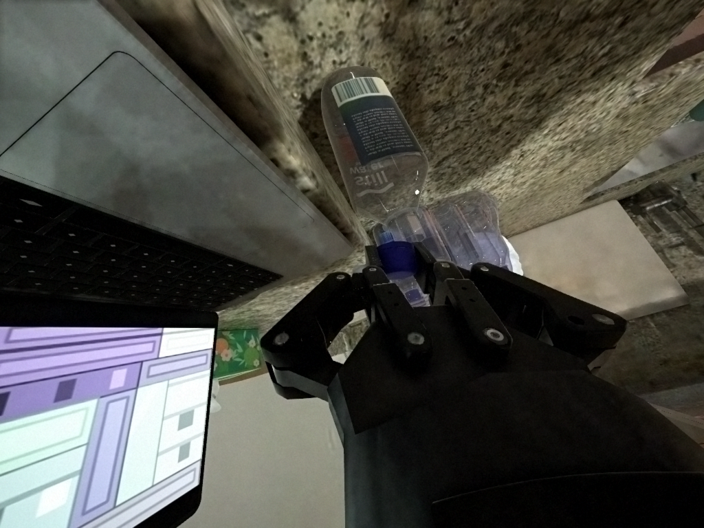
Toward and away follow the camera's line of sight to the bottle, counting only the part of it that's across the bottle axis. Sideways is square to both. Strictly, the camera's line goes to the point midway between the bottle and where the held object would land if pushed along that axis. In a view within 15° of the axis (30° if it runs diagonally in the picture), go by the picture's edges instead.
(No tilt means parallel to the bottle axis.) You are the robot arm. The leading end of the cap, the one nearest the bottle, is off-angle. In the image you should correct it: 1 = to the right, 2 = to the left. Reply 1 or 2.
2
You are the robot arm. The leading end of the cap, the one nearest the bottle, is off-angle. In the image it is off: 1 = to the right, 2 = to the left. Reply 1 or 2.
1
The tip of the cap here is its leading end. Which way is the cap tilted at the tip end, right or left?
Right
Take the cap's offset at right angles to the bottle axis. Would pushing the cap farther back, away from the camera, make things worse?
No
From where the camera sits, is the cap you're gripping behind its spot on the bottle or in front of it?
In front
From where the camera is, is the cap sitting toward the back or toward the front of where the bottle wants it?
front
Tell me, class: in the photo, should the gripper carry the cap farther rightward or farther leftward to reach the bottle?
It should carry it farther rightward.
